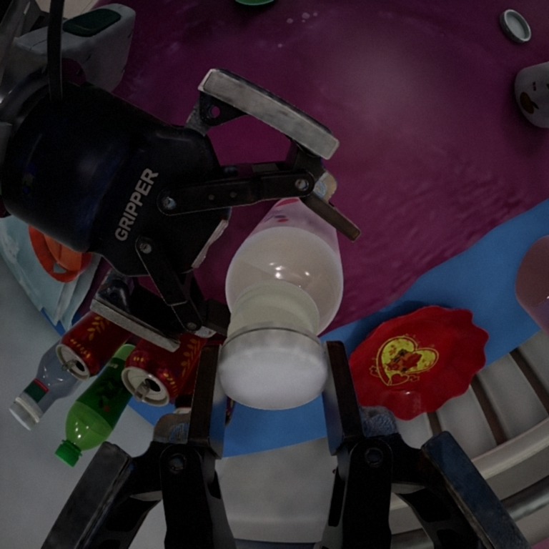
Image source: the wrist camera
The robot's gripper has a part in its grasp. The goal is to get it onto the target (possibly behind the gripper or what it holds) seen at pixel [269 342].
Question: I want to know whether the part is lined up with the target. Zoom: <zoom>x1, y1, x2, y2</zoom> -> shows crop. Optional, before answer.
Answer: <zoom>190, 260, 370, 440</zoom>
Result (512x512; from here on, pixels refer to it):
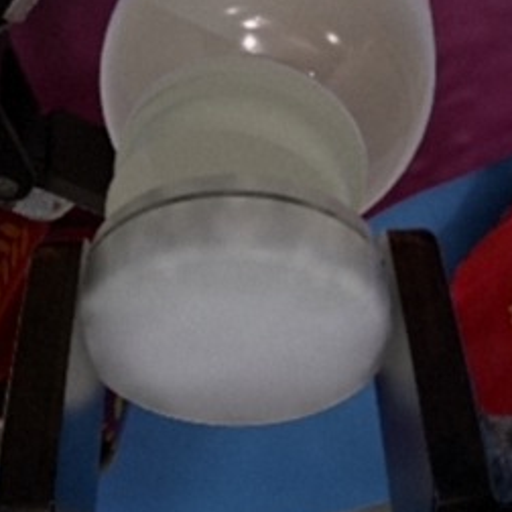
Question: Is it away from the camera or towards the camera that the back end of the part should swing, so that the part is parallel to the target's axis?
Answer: Towards
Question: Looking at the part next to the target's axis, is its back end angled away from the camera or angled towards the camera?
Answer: Away
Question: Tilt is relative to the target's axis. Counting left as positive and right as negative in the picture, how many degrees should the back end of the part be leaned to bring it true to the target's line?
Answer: 9°
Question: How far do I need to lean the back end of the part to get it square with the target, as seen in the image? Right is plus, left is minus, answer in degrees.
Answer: -9°
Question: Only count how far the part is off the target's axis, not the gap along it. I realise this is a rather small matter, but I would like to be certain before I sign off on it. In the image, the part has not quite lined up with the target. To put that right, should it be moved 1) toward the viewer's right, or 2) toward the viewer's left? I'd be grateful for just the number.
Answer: 2
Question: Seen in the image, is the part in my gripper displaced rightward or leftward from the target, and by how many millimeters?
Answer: Rightward, 3.0 mm
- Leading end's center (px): (235, 281)
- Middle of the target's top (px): (224, 233)
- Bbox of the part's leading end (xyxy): [87, 172, 383, 362]
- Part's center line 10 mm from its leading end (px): (234, 342)
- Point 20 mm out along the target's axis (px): (198, 334)
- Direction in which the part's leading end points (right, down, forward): [0.01, -0.54, 0.84]
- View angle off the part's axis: 50°
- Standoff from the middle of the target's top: 0.0098 m
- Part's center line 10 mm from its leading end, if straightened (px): (223, 335)
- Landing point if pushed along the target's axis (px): (245, 235)
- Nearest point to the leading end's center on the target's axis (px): (212, 279)
